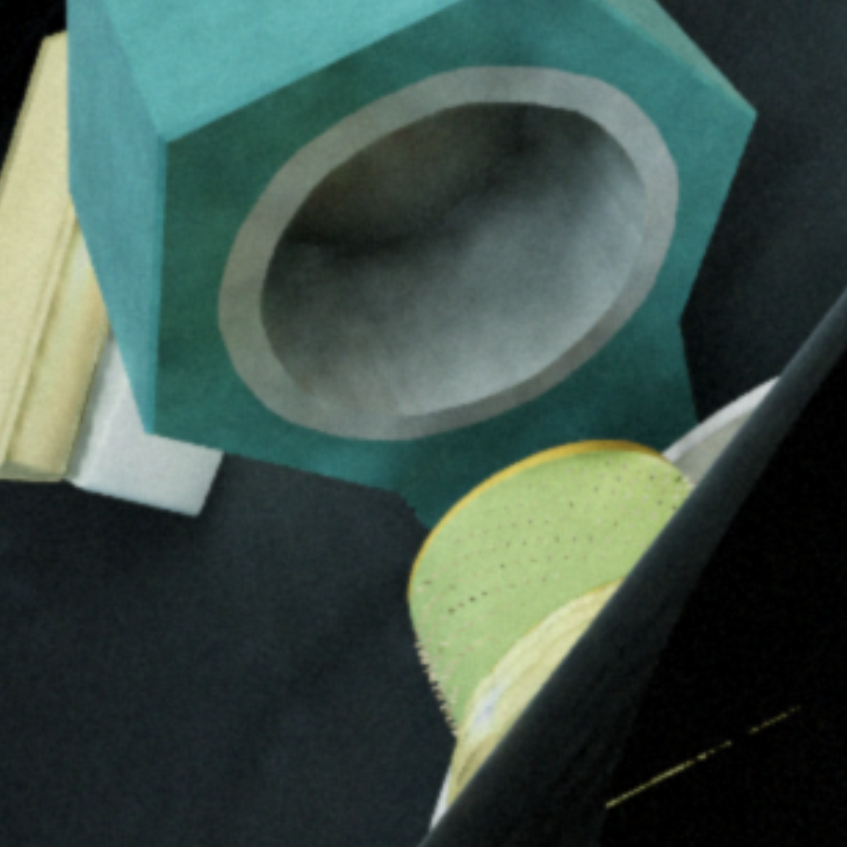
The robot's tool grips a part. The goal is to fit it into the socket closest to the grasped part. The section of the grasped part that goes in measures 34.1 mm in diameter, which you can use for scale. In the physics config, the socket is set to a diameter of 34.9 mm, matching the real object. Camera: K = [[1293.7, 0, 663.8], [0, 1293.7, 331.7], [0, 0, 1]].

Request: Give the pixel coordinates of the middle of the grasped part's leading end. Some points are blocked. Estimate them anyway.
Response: (551, 549)
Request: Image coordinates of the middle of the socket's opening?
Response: (465, 271)
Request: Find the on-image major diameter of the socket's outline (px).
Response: 406
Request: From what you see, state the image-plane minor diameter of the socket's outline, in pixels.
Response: 281
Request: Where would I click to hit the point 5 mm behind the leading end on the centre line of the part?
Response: (575, 593)
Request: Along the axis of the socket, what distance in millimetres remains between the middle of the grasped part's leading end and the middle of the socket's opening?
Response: 21.7 mm
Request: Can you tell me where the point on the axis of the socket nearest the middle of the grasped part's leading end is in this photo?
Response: (570, 451)
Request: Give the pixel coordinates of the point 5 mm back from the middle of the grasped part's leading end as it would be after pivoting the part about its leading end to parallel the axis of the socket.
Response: (576, 596)
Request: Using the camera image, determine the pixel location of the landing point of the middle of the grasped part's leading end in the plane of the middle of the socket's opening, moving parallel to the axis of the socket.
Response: (455, 371)
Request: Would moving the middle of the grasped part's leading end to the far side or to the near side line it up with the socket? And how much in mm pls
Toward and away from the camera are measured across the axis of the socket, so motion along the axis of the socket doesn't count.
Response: 11.1 mm to the near side
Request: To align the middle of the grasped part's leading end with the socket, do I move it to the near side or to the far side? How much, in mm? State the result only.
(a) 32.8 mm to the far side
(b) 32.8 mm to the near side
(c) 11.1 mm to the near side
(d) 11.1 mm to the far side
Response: c
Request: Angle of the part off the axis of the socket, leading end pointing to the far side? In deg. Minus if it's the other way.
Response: +5
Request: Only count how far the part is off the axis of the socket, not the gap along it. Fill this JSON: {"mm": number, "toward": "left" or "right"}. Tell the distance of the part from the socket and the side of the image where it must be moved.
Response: {"mm": 5.1, "toward": "right"}
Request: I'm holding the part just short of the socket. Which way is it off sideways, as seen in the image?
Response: Left.
